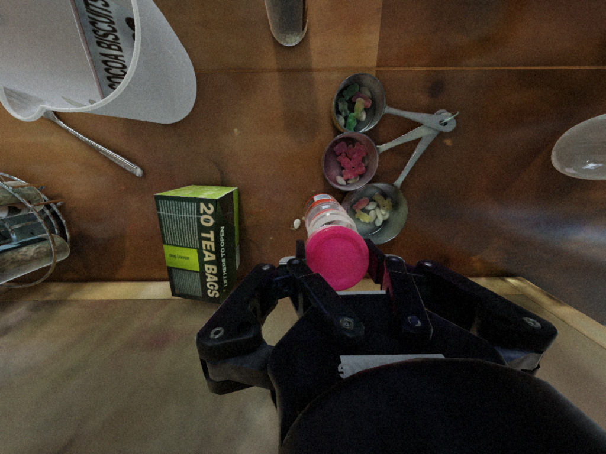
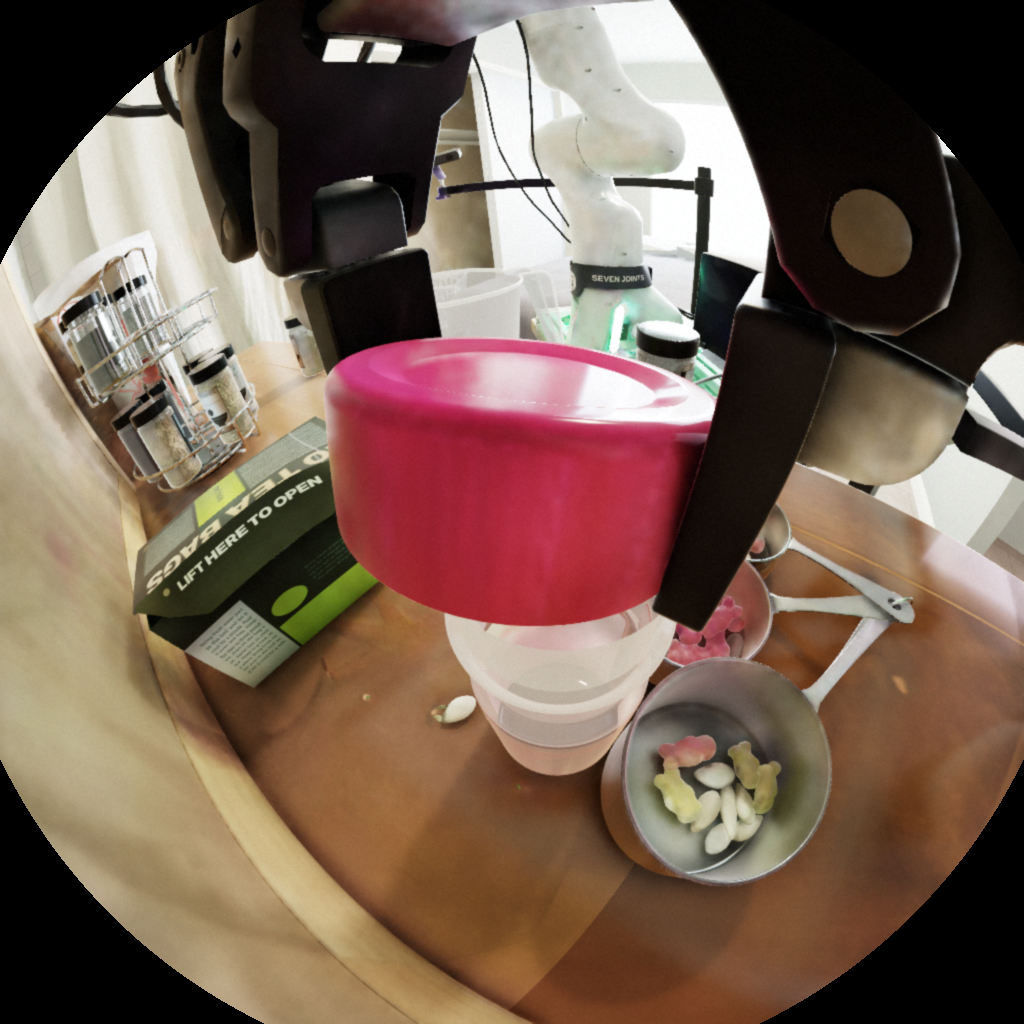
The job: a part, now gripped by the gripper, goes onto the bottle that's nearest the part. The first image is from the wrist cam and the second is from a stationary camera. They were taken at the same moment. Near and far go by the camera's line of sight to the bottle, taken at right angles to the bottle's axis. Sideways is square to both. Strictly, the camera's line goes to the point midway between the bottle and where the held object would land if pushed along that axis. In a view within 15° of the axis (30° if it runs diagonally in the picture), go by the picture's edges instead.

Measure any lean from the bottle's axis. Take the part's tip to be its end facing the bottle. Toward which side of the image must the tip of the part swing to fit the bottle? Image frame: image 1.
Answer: Right

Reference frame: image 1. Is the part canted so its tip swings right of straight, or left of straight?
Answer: Left

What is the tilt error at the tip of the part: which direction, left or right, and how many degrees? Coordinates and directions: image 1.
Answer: Left, 7°

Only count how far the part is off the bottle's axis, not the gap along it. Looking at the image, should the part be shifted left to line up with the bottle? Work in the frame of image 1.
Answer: No

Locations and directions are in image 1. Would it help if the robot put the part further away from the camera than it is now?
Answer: No

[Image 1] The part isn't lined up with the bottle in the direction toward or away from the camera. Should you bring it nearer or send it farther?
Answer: Nearer

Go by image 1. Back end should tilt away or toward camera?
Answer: away
